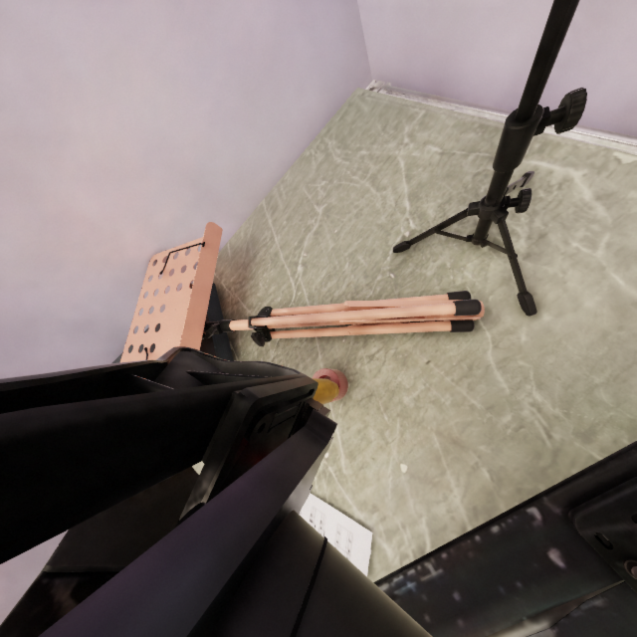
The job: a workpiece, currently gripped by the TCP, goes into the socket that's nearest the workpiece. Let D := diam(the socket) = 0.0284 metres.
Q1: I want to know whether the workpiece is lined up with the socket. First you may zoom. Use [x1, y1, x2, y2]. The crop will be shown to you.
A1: [280, 340, 380, 440]
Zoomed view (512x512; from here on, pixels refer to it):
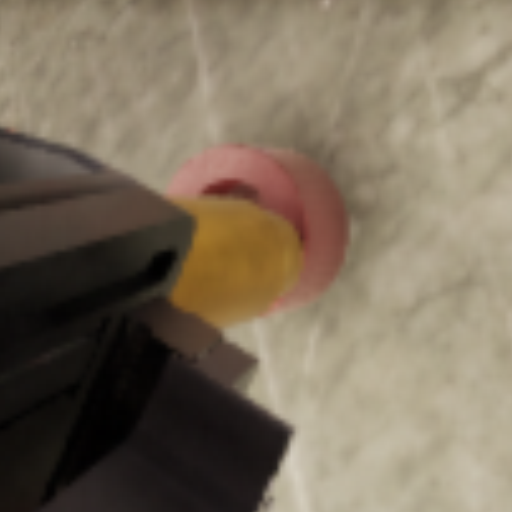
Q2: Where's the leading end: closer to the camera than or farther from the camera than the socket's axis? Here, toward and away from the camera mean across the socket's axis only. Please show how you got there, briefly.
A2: Leading end at [265, 255], socket at [229, 231]
Gap along the axis ≈ 0.7 mm
Pushed straight in, it lands at [266, 255]
Its miss has a component of 34.3 px closer to the camera
Scale that way ≈ 3.2 px/mm
Offset = 34.3 / 3.2 = 10.7 mm
Final answer: Closer
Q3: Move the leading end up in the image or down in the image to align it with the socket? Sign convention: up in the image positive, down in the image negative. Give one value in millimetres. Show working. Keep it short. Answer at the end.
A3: Leading end at [265, 255], socket at [229, 231]
Gap along the axis ≈ 0.7 mm
Pushed straight in, it lands at [266, 255]
Its miss has a component of 27.7 px down in the image
Scale that way ≈ 3.78 px/mm
Offset = 27.7 / 3.78 = 7.3 mm
Final answer: 7.3
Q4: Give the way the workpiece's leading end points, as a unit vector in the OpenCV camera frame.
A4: [0.47, 0.25, 0.85]
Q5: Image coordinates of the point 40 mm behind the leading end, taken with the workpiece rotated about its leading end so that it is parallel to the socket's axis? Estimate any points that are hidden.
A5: [199, 263]
